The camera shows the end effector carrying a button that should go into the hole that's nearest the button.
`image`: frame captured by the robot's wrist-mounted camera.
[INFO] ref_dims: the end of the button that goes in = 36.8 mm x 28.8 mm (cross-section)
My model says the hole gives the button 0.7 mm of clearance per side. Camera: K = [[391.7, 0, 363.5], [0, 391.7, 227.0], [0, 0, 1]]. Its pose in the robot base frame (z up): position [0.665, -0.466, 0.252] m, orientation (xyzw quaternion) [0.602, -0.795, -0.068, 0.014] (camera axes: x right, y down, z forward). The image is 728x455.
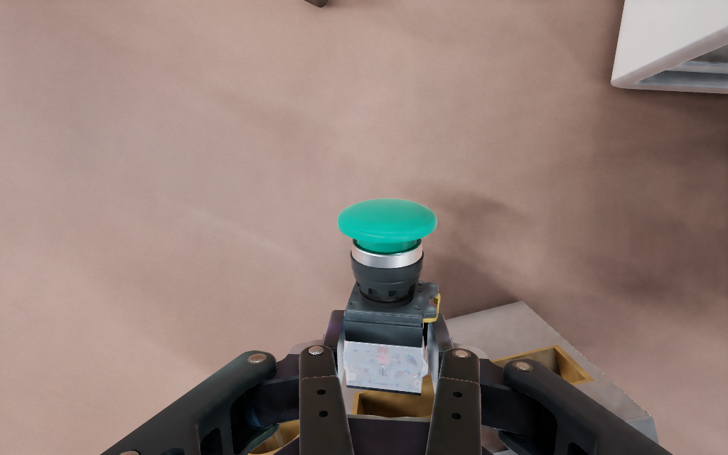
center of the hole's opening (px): (396, 402)
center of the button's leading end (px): (386, 370)
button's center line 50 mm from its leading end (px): (386, 275)
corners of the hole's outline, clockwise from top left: (359, 394), (433, 376), (442, 412), (354, 432)
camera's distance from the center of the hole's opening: 19.8 cm
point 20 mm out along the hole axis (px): (385, 362)
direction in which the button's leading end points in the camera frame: [0.02, 0.93, 0.38]
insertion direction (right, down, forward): [0.27, 0.96, 0.10]
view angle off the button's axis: 47.9°
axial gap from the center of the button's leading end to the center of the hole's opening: 14.8 mm
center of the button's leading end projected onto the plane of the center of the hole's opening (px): (395, 399)
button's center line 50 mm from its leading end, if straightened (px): (357, 268)

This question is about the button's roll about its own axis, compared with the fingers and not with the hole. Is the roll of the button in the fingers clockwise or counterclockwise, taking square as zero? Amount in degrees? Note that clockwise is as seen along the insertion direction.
clockwise, 6.8°

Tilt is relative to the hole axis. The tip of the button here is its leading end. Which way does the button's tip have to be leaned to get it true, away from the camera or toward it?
Toward

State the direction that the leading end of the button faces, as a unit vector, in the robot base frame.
[-0.93, 0.26, -0.26]

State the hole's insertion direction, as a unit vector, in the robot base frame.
[-1.00, 0.00, 0.00]

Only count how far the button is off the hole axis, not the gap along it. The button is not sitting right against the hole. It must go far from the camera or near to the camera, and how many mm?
Near to the camera, by 2.9 mm.

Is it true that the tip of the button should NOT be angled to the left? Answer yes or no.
yes

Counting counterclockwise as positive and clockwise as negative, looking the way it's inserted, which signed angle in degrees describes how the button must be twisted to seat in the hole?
8.7°

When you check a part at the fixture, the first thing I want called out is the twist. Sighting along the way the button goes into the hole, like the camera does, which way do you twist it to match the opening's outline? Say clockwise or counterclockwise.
counterclockwise

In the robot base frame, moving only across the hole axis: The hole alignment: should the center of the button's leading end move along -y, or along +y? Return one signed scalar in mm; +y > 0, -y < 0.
-0.6

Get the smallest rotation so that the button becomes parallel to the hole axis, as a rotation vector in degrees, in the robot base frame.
[0, 15, 15]

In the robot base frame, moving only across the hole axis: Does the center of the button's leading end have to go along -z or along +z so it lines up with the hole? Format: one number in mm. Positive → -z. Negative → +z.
-2.9
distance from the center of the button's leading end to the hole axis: 2.9 mm
